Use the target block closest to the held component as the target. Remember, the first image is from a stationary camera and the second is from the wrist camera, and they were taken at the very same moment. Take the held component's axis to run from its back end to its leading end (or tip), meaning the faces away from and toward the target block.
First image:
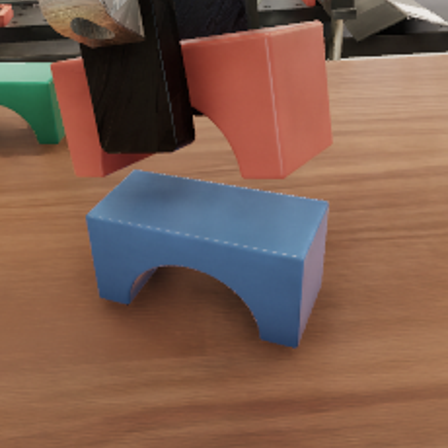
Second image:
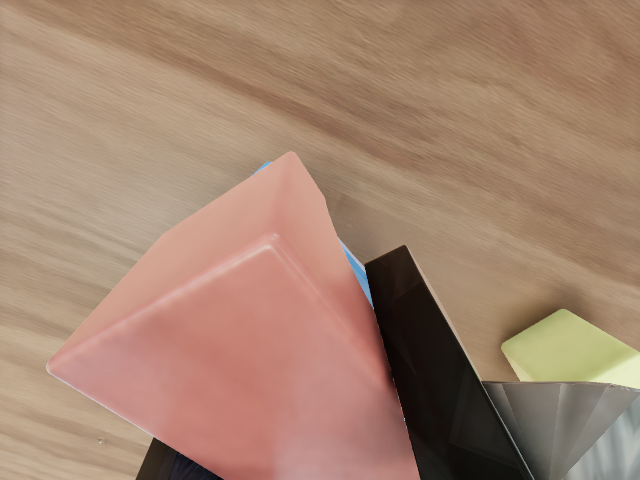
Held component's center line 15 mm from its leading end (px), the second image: [316, 364]

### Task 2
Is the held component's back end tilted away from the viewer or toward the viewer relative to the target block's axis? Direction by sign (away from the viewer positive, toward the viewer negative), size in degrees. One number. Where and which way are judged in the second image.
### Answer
15

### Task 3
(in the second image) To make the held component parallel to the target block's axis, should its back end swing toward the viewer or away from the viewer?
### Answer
Toward

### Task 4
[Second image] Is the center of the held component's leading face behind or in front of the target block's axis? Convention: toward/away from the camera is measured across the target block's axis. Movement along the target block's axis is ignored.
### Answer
In front

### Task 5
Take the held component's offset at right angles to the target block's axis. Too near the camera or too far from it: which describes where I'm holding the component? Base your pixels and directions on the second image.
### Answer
Too near the camera.
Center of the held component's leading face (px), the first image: [199, 162]

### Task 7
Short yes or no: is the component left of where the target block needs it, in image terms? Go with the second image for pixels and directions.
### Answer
No

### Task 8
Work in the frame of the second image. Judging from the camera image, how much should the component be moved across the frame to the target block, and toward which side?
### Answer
2.5 mm toward the left
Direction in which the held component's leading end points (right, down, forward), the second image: [-0.02, -0.49, 0.87]
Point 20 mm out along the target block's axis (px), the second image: [303, 325]
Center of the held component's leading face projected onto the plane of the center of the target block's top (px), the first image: [201, 213]
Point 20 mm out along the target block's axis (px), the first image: [204, 139]
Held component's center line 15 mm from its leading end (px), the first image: [190, 102]
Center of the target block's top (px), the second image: [304, 286]
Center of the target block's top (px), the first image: [206, 207]

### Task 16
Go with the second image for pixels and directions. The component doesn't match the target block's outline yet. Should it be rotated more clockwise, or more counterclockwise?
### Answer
It should be rotated more counterclockwise.
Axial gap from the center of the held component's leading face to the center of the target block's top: 15.1 mm
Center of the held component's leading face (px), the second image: [315, 305]
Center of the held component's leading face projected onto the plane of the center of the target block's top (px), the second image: [314, 279]

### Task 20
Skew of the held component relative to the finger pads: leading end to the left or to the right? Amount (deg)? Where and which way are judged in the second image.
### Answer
0°
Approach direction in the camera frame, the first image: [0.05, 0.85, 0.53]

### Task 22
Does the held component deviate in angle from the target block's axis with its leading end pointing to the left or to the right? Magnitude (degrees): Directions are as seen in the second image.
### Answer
0°
